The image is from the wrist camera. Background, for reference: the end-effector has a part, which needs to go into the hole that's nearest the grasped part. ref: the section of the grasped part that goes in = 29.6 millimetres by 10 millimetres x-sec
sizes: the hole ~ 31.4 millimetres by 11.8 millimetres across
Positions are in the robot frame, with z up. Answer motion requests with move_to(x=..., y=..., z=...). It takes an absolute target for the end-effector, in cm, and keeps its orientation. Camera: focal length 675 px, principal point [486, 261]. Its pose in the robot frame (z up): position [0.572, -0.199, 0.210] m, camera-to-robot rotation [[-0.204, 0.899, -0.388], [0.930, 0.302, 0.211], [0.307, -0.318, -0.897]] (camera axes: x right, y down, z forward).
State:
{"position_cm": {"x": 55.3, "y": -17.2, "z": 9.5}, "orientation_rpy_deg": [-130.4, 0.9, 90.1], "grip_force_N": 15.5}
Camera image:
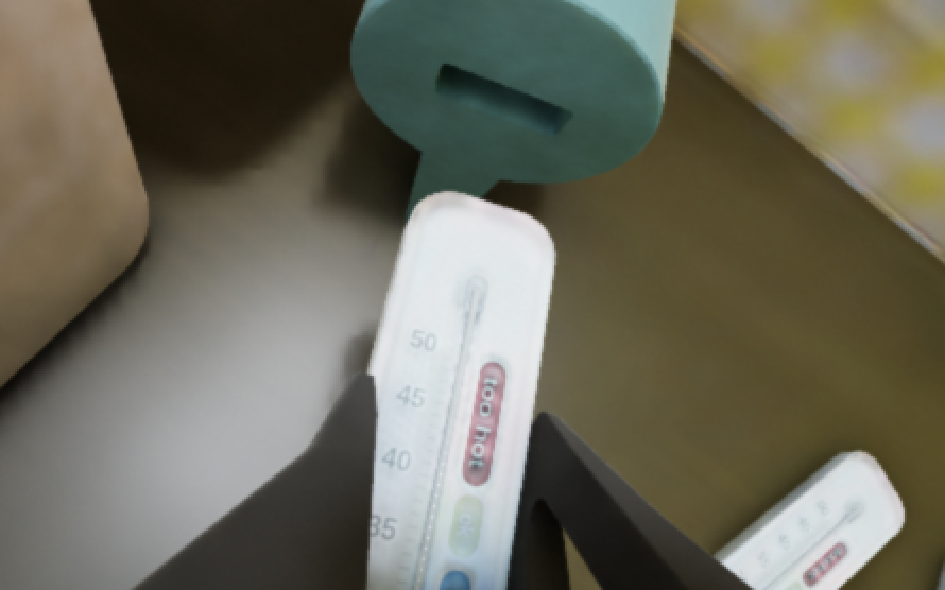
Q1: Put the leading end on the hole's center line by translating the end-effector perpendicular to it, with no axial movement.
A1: move_to(x=55.3, y=-17.3, z=8.9)

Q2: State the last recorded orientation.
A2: [-130.4, 0.9, 90.1]

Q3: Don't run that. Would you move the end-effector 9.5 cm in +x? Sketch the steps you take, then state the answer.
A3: Now at {"x": 55.3, "y": -17.2, "z": 9.5}
Move by {"x": 9.5, "y": 0.0, "z": 0.0}
x: 55.3 + 9.5 = 64.8
y: -17.2 + 0.0 = -17.2
z: 9.5 + 0.0 = 9.5
Final answer: move_to(x=64.8, y=-17.2, z=9.5)
